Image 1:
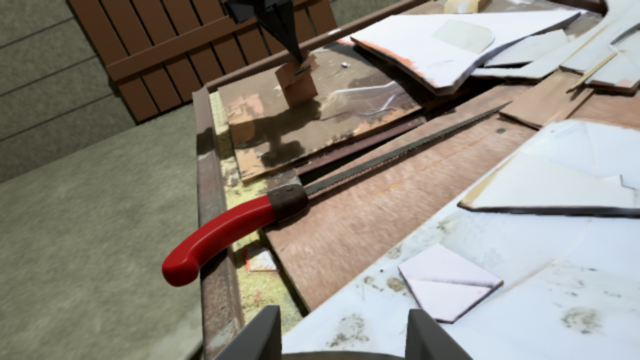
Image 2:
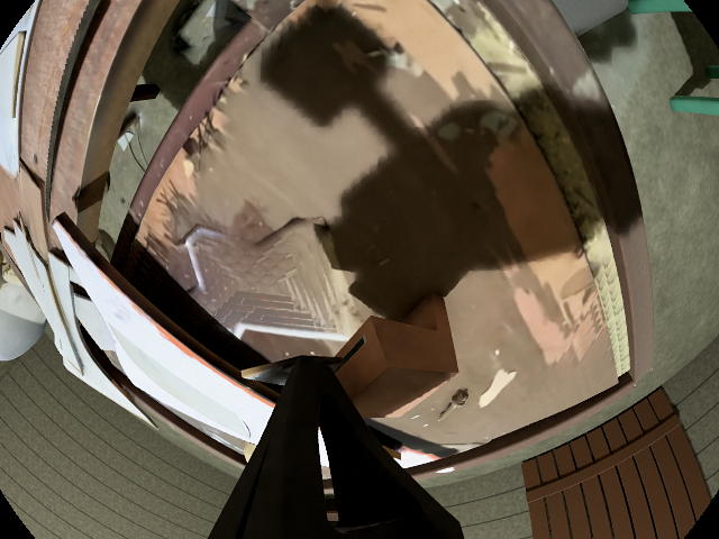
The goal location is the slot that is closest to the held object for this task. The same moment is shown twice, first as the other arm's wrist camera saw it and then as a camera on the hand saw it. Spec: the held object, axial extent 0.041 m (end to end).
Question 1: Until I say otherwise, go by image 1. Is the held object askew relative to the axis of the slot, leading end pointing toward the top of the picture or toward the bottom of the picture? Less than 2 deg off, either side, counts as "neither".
Down

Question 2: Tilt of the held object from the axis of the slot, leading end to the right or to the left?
Right

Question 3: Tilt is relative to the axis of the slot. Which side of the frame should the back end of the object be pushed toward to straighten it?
Right

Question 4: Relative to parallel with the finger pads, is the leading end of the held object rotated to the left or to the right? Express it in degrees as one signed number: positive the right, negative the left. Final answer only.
-15.1

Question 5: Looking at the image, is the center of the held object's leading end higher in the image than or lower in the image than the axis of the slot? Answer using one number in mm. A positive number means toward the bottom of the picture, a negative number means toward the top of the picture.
-5.6
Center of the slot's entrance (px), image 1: [302, 70]
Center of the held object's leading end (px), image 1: [305, 65]
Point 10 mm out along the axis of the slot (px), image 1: [304, 68]
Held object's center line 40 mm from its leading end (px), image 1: [312, 53]
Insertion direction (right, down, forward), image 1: [-0.30, 0.00, 0.96]
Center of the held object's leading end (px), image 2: [336, 370]
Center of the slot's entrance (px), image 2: [346, 357]
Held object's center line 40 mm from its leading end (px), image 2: [244, 375]
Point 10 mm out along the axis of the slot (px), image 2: [326, 354]
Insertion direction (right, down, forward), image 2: [0.81, 0.29, 0.51]
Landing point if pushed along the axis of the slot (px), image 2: [340, 370]
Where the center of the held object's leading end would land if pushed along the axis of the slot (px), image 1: [305, 66]

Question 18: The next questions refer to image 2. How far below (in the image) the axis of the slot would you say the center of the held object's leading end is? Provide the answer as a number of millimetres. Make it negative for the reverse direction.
+5.8

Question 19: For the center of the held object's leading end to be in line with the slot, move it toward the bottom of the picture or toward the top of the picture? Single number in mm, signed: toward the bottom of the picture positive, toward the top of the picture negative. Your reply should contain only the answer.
-5.8
